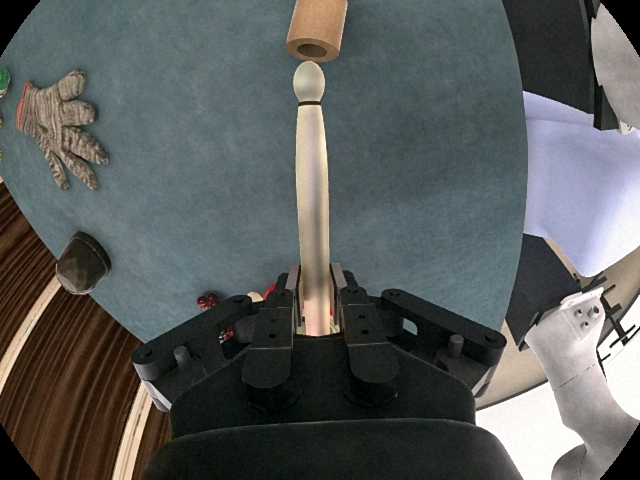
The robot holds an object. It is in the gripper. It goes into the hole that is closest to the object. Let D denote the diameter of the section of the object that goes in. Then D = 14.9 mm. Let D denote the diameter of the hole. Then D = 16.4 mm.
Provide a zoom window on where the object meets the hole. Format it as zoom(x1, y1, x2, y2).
zoom(220, 0, 410, 190)
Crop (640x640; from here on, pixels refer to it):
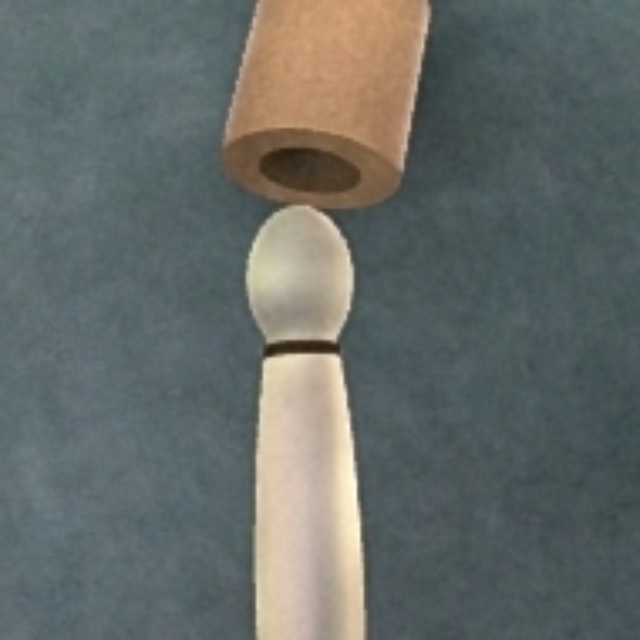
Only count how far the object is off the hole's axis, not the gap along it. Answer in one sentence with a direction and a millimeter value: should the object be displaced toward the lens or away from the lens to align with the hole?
It should be displaced 10.9 mm away from the lens.
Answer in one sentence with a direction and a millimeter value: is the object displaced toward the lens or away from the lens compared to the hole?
It is displaced 10.9 mm toward the lens.
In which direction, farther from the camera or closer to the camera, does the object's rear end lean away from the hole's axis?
Farther
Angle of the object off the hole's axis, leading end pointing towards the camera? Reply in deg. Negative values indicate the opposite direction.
8.6
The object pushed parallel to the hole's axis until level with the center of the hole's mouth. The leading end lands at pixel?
(311, 139)
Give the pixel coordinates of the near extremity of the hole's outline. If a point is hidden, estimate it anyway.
(314, 148)
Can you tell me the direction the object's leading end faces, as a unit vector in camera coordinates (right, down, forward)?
[-0.03, -0.91, -0.41]
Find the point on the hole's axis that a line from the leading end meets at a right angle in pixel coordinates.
(297, 235)
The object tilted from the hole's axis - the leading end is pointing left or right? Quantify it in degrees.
11.2° left
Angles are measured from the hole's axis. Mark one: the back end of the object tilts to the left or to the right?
right
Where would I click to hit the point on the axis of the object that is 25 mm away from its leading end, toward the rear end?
(302, 368)
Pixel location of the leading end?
(297, 207)
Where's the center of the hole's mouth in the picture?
(309, 171)
